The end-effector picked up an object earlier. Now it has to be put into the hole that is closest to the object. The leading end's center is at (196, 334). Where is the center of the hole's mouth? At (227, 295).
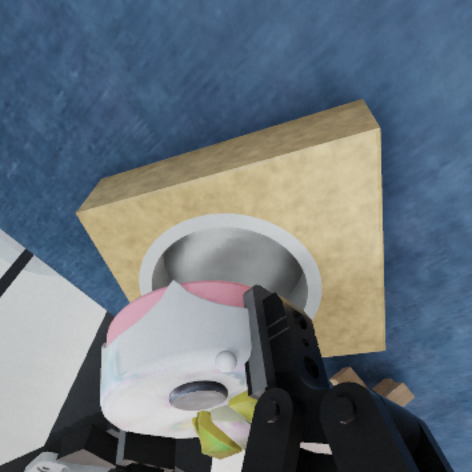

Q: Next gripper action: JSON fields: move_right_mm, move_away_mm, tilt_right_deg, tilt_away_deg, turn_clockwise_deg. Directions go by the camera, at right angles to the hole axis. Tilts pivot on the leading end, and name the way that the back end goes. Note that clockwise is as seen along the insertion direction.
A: {"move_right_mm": 10.2, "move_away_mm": 6.8, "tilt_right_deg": -16, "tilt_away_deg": -11, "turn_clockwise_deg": 0}
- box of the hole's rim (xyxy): [152, 227, 307, 347]
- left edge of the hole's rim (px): (151, 283)
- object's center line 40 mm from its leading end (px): (210, 437)
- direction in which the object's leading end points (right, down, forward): [-0.12, -0.82, 0.55]

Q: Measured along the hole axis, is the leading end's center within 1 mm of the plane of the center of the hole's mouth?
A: no
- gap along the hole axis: 33 mm
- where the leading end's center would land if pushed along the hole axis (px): (207, 281)
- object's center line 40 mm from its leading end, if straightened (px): (178, 426)
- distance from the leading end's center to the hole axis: 12 mm
